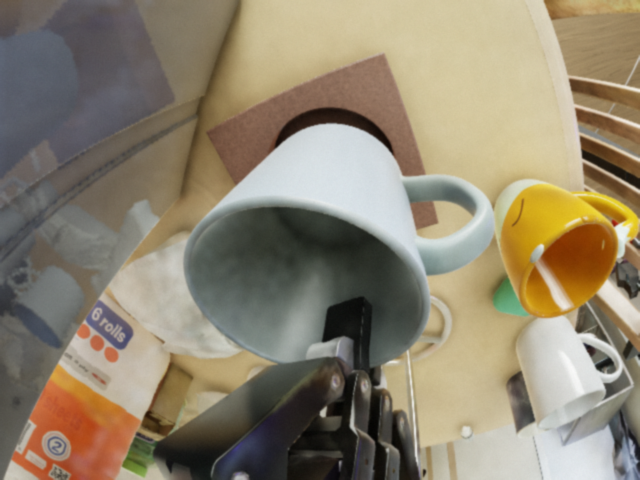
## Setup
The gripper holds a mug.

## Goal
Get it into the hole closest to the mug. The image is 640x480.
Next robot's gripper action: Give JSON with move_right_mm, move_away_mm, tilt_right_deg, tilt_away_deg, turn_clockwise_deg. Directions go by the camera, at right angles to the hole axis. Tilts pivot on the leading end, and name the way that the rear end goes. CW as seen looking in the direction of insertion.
{"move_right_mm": -3.9, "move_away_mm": 0.4, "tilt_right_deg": 4, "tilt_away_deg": -5, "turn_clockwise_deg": 0}
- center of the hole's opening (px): (331, 173)
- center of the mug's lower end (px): (334, 189)
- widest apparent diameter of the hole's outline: 131 px
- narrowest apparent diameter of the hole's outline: 121 px
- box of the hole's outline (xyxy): [266, 107, 397, 229]
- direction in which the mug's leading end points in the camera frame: [0.18, -0.61, 0.77]
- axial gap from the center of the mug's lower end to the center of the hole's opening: 24.7 mm
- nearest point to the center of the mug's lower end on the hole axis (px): (327, 188)
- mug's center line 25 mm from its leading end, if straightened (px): (331, 209)
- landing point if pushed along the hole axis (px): (337, 173)
